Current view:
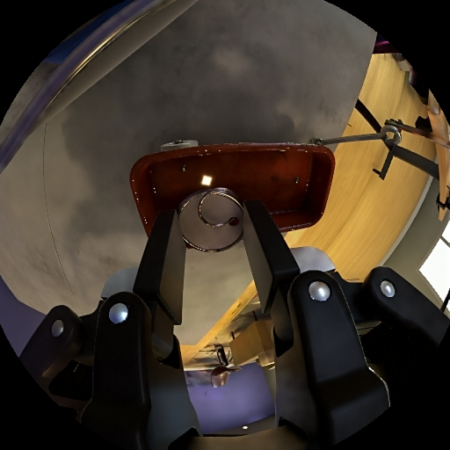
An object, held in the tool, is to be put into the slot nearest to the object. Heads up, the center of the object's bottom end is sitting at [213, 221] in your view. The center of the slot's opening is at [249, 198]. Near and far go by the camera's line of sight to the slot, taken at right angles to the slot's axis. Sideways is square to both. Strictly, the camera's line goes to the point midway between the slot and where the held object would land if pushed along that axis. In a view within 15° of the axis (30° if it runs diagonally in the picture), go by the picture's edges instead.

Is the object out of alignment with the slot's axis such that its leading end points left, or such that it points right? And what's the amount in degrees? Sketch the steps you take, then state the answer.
Leading end at [213, 221]
10 mm back along its center line: [215, 235]
If it were straight, that would be at [217, 235]
The difference has a component of 2.3 px left
At about 2.67 px/mm, that's 2.3 / 2.67 = 0.9 mm
Its back end leans asin(0.9 / 10) = 5° that way, so its leading end points right
So: Right, 5 degrees
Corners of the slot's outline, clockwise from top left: [130, 166], [334, 153], [318, 223], [157, 250]
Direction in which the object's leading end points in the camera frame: [-0.10, -0.57, 0.82]
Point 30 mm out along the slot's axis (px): [279, 240]
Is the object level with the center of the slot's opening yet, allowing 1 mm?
No
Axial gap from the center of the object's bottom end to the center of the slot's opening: 6.4 mm
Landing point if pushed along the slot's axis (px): [211, 213]
